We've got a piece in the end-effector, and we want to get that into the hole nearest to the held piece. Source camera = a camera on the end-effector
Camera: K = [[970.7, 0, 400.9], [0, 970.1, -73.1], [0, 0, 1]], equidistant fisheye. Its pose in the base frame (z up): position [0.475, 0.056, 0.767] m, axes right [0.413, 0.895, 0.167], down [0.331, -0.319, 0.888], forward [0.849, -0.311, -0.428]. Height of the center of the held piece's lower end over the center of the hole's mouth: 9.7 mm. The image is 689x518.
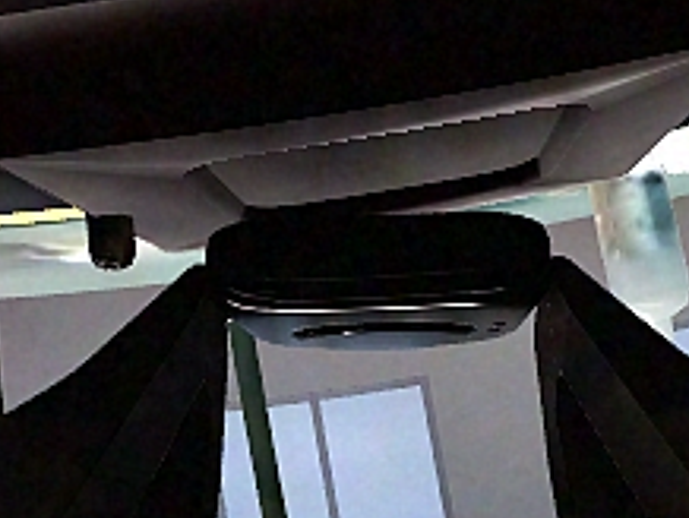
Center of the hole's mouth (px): (392, 179)
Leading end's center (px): (380, 253)
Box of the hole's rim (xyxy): [166, 94, 606, 232]
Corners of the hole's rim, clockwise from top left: (166, 167), (606, 94), (545, 182), (246, 232)
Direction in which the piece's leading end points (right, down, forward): [-0.04, -0.86, 0.51]
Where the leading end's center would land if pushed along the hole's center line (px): (368, 179)
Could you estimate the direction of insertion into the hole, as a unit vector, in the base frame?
[0.00, 0.00, -1.00]
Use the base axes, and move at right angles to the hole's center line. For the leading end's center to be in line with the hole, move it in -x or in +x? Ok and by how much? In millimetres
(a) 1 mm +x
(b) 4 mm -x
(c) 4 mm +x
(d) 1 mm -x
c
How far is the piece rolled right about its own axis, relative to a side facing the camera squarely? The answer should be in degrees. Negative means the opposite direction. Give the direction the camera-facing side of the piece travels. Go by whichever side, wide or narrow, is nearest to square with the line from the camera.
-2
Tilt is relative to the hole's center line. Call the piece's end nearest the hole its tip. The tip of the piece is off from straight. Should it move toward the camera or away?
toward
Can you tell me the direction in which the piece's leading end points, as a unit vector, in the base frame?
[0.14, 0.08, -0.99]
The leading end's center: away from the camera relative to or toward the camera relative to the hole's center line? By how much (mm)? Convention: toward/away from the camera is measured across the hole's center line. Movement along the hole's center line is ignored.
Unclear from this view: probably between 10 mm toward and 1 mm toward. I'd look again from closer, or from another side.
